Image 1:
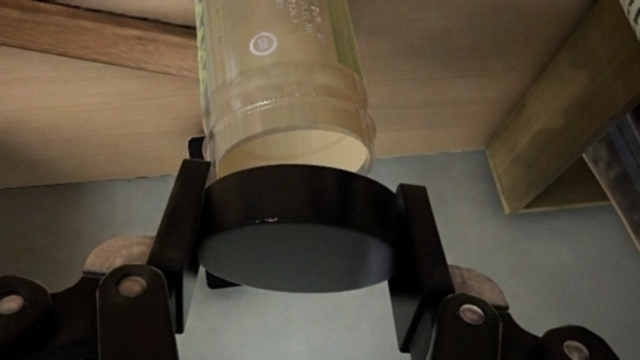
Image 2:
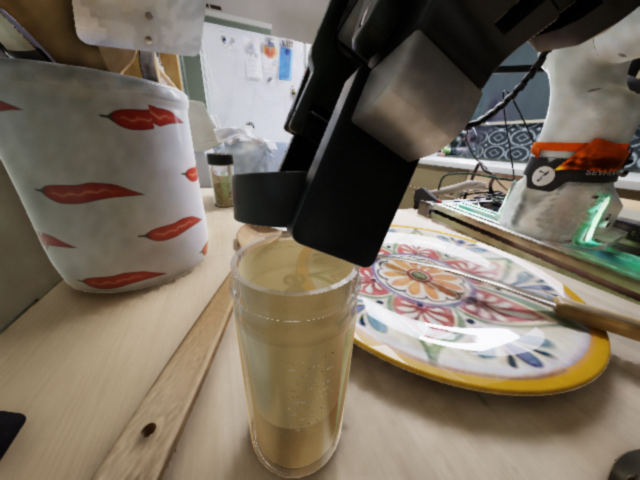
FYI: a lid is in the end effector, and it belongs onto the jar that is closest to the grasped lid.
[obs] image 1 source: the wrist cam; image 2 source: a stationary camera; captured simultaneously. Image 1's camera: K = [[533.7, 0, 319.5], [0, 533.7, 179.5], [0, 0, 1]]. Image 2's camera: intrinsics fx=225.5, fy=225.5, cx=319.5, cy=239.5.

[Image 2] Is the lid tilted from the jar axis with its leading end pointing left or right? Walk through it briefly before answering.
Leading end at (312, 215)
10 mm back along its center line: (311, 185)
If it were straight, that would be at (312, 186)
The difference has a component of 0.9 px left
At about 3.02 px/mm, that's 0.9 / 3.02 = 0.3 mm
Its rear end leans asin(0.3 / 10) = 2° that way, so its leading end points right
So: Right

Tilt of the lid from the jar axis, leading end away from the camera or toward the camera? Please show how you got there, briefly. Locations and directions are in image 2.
If it were straight, the lid would be seen about 73° from end-on
It's seen about 83° from end-on
Its rear end leans 83 - 73 = 10° away from the camera, so its leading end points toward the camera
So: Toward

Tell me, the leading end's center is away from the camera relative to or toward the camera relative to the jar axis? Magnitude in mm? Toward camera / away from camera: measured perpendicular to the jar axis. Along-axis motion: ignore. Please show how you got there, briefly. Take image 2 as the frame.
Image 2: leading end at (312, 215), jar at (297, 256)
Image 1: leading end at (301, 214), jar at (294, 170)
Let g be the gap along the axis, d the offset away from image 2's camera, and s the offset to the right in image 2
s ≈ 5.1 mm
In image 2 it looks 14.1 mm out along the axis: 0.88 g + 0.47 d - 0.02 s = 14.1
In image 1 it looks 0.4 mm across the axis (right is positive): -0.9 d + 0.43 s = 0.4
Solving: g = 15.1 mm, d = 2.0 mm
So: Away, 2.0 mm
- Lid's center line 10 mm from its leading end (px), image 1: (299, 251)
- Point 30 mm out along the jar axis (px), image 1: (309, 278)
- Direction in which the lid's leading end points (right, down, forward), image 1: [0.03, -0.88, 0.47]
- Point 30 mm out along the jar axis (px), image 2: (297, 170)
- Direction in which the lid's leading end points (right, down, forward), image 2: [0.00, 0.97, 0.23]
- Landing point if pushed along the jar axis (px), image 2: (310, 254)
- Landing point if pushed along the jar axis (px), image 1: (294, 161)

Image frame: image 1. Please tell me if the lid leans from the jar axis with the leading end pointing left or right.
Right

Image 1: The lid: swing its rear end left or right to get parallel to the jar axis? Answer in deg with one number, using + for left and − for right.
-10
